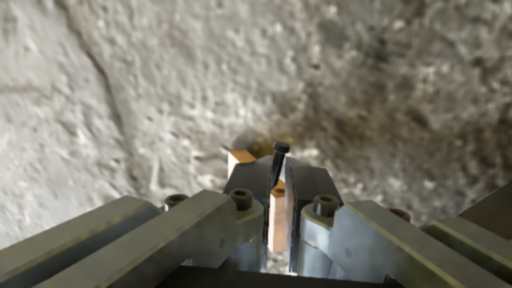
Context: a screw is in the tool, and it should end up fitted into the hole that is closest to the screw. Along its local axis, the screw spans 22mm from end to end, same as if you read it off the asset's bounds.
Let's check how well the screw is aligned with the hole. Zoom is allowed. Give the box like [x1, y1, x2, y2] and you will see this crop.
[220, 120, 320, 220]
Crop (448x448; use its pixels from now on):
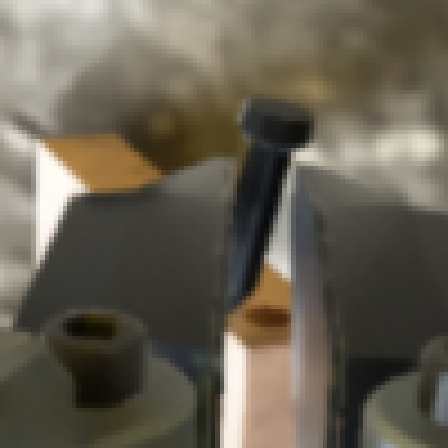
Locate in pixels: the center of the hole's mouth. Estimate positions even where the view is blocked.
[268, 316]
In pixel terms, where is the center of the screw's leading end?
[228, 311]
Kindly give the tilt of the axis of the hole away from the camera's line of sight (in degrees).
65
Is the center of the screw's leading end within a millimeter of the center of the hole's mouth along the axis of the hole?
No
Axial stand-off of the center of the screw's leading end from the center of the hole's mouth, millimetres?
4.9 mm
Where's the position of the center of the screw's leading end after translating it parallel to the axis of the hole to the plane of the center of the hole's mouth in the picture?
[226, 355]
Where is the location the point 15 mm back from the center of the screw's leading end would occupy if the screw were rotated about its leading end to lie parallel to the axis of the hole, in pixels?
[234, 171]
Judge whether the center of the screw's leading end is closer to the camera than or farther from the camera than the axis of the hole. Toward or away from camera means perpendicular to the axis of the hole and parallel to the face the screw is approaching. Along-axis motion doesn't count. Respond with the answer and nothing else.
Closer
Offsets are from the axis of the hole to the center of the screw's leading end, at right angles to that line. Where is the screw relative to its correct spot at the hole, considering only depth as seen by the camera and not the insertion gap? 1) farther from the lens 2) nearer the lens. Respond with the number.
2
